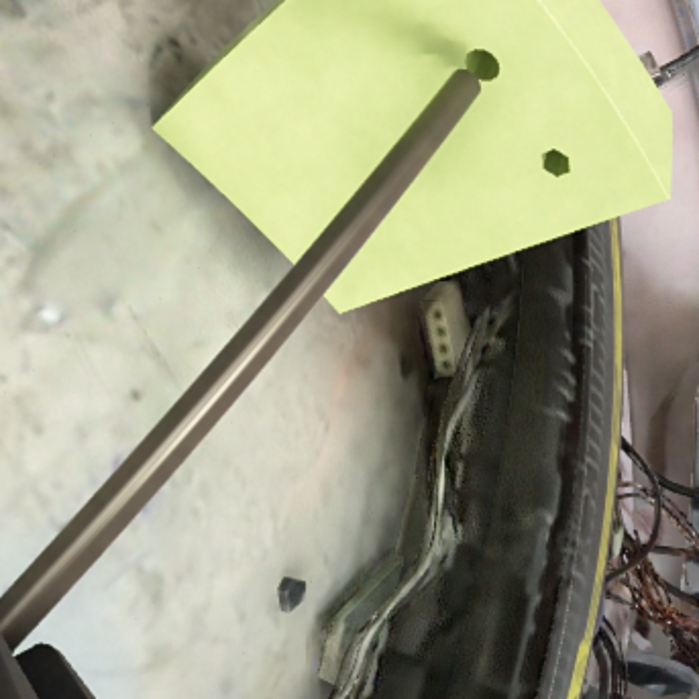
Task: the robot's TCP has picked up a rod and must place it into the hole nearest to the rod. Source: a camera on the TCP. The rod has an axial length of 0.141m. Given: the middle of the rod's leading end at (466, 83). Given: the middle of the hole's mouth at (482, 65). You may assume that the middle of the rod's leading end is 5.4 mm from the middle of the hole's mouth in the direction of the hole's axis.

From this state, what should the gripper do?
Swing the rod's back end 9 degrees right and 8 degrees towards the camera, pivoting on its leading end. Move the rod 1.4 mm right and 1.6 mm towards the camera. Then slide it straight in.
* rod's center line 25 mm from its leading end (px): (401, 166)
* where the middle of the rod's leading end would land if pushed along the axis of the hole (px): (472, 68)
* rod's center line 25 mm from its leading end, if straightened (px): (431, 164)
